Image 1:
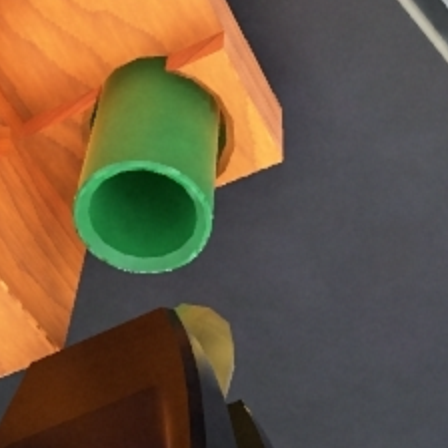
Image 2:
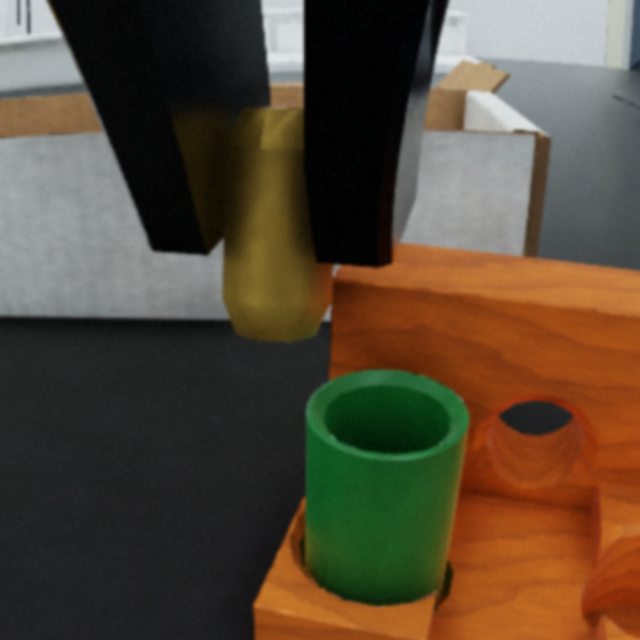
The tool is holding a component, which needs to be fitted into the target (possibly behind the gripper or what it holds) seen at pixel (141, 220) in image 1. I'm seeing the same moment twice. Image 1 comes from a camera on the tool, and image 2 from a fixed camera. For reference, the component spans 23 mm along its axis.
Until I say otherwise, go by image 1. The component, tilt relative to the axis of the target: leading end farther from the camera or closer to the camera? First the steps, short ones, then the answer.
Leading end at [198, 325]
10 mm back along its center line: [178, 387]
If it were straight, that would be at [193, 382]
The difference has a component of 7.8 px farther from the camera
At about 5.73 px/mm, that's 7.8 / 5.73 = 1.4 mm
Its back end leans asin(1.4 / 10) = 8° that way, so its leading end points closer to the camera
Answer: Closer

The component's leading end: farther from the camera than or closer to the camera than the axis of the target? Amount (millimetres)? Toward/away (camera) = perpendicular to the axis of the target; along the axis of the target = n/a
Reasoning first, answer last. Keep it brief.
Image 1: leading end at [198, 325], target at [141, 220]
Image 2: leading end at [274, 332], target at [388, 409]
Let g be the gap along the axis, d the offset away from image 1's camera, and s the offset to the right in image 1
s ≈ 8.8 mm
In image 1 it looks 11.9 mm out along the axis: 0.61 g + 0.79 d - 0.05 s = 11.9
In image 2 it looks -12.3 mm across the axis (right is positive): -0.74 d - 0.67 s = -12.3
Solving: g = 9.0 mm, d = 8.7 mm
Answer: Farther, 8.7 mm

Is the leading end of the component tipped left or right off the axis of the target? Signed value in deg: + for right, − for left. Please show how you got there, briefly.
Leading end at [198, 325]
10 mm back along its center line: [178, 387]
If it were straight, that would be at [193, 382]
The difference has a component of 14.4 px left
At about 8.28 px/mm, that's 14.4 / 8.28 = 1.7 mm
Its back end leans asin(1.7 / 10) = 10° that way, so its leading end points right
Answer: 10

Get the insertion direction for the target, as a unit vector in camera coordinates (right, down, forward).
[0.05, -0.66, 0.75]

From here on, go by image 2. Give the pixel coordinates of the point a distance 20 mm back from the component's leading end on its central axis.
[281, 138]

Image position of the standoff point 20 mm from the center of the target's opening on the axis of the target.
[398, 235]

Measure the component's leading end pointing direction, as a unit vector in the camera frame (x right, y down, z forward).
[-0.03, 0.97, 0.24]

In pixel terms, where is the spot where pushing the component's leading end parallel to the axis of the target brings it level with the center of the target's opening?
[276, 405]

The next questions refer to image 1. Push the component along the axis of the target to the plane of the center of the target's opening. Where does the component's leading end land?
[202, 279]

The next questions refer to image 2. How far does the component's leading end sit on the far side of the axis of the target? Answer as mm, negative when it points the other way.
0.3

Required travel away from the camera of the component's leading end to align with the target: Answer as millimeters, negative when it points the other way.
-0.3

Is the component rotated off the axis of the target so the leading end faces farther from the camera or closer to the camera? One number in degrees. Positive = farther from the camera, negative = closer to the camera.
-13

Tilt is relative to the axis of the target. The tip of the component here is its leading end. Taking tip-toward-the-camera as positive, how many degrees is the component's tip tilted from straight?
13 degrees
